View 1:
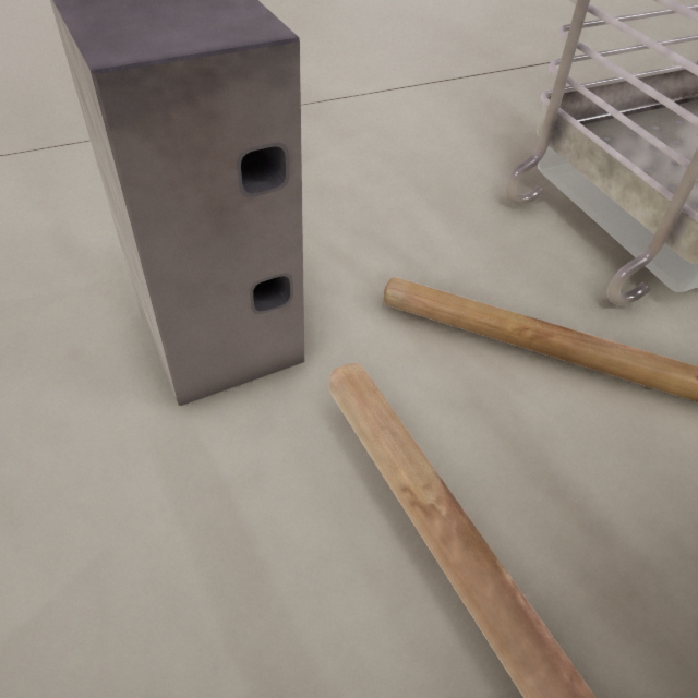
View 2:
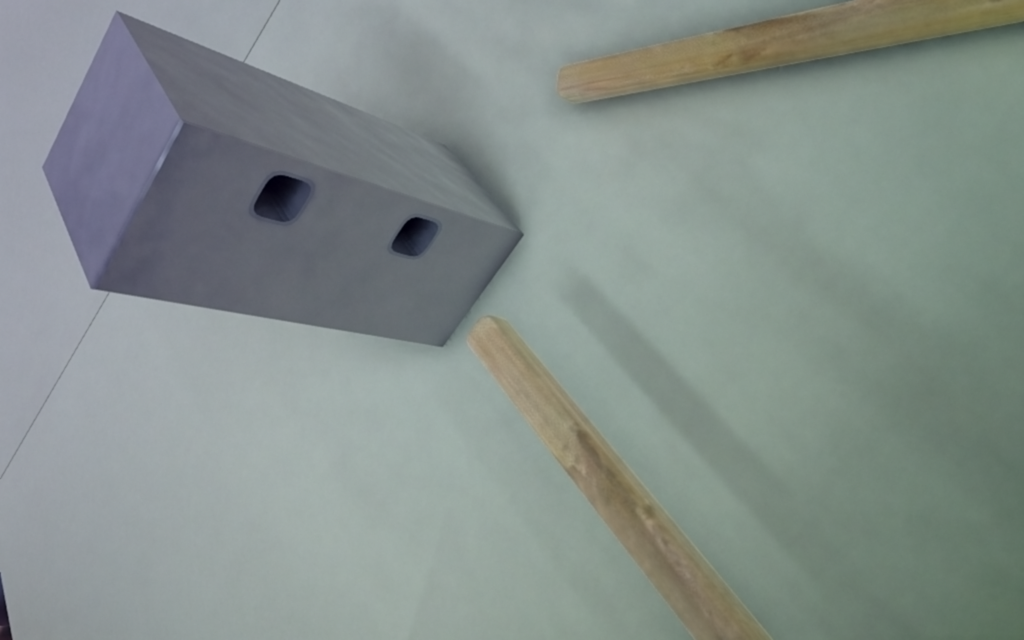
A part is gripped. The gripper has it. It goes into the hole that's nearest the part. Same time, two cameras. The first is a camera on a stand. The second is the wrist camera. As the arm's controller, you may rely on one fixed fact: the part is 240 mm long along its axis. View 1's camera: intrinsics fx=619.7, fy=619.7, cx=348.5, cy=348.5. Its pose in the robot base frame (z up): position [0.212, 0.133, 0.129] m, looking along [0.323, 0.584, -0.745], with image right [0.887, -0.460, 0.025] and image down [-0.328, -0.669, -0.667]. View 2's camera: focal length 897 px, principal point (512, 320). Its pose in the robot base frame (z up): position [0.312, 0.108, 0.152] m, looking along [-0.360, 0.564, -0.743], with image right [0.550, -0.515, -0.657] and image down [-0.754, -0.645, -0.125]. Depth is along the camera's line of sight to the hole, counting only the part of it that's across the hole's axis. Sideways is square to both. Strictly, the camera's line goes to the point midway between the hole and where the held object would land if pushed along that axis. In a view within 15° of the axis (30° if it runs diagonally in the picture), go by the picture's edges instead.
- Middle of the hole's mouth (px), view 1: (272, 294)
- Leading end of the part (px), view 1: (342, 373)
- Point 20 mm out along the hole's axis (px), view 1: (307, 351)
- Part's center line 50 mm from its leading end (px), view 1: (492, 598)
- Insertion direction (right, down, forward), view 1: [-0.46, -0.67, 0.58]
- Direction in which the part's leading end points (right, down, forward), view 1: [-0.47, -0.67, 0.57]
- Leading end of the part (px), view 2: (483, 327)
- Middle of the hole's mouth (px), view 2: (415, 237)
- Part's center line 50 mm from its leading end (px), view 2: (652, 538)
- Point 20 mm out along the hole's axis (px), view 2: (461, 298)
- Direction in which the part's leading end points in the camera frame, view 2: [-0.53, -0.64, 0.56]
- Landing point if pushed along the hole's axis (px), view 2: (405, 224)
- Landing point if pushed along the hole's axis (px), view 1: (279, 277)

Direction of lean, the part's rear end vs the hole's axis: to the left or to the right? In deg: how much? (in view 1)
0°

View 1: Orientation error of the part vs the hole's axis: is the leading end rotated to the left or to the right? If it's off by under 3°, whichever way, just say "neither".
neither

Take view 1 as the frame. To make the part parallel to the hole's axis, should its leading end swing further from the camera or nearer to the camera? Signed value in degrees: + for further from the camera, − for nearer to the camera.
1

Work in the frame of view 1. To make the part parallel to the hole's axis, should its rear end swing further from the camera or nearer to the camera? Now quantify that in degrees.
Nearer, 1°

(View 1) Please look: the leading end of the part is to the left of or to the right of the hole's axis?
Right

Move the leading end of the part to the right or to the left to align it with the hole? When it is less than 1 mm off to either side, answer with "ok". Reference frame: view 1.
Left

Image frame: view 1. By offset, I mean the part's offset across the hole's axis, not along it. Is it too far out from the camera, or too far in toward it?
Too far in toward the camera, 3 mm.

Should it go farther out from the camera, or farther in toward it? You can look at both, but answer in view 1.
Farther out from the camera, 3 mm.
